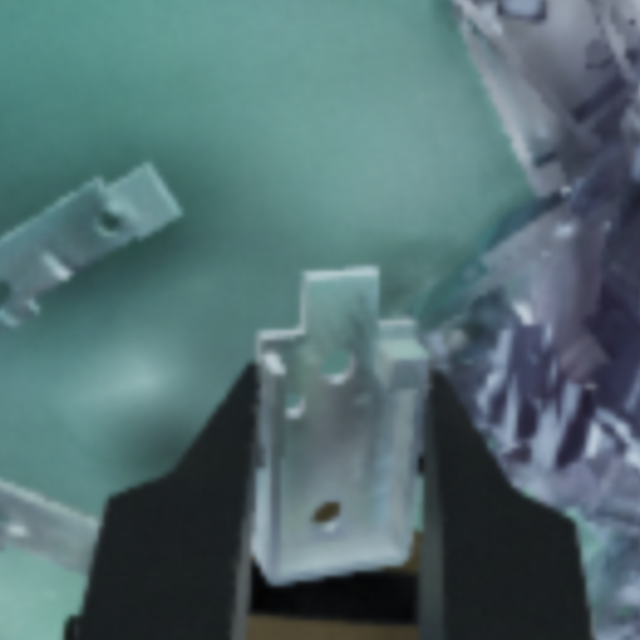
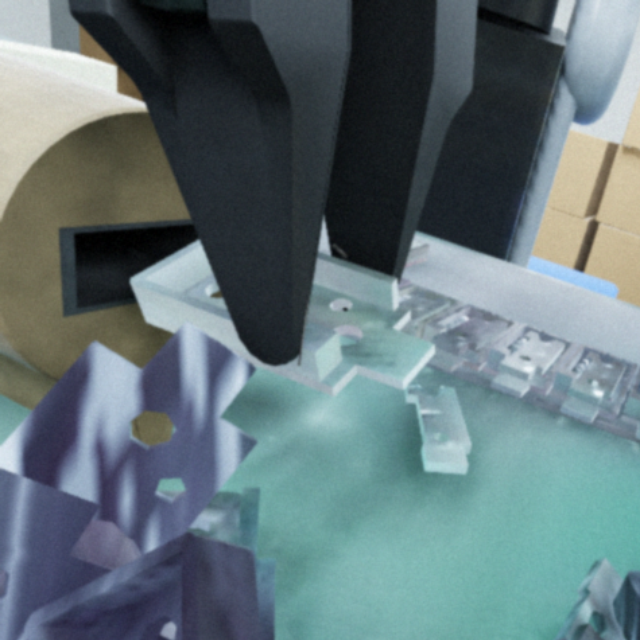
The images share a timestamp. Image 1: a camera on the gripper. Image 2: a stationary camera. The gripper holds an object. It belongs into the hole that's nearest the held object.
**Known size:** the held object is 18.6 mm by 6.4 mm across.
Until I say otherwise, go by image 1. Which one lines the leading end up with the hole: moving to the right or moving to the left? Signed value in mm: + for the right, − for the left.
0.5

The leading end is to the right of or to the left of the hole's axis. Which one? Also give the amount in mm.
Left, 0.5 mm

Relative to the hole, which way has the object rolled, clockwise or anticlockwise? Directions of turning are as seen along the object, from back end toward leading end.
Anticlockwise

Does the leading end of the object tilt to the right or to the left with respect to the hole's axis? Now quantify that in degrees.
Right, 1°

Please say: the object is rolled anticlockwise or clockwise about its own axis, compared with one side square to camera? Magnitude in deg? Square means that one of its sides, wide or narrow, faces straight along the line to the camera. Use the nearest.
Anticlockwise, 21°

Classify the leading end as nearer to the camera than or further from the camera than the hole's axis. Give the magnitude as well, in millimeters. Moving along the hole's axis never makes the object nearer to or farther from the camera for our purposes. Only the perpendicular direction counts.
Nearer, 0.9 mm

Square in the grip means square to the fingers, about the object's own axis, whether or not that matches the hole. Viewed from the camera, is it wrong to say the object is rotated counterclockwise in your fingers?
No

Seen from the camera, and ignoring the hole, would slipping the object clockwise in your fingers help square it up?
Yes

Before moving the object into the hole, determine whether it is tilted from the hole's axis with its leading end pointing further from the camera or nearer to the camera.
Further
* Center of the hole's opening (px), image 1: [331, 593]
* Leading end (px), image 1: [330, 559]
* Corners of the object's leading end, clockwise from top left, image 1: [252, 555], [390, 534], [409, 562], [266, 586]
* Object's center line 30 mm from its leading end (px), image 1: [344, 345]
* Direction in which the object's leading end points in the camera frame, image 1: [-0.07, 0.90, 0.43]
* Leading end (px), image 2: [187, 268]
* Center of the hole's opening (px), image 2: [153, 261]
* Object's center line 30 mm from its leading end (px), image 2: [367, 333]
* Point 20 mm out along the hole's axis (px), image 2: [263, 309]
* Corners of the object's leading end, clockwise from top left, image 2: [124, 281], [229, 221], [239, 258], [141, 320]
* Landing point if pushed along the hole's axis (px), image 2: [156, 255]
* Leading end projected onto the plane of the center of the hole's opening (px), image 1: [327, 597]
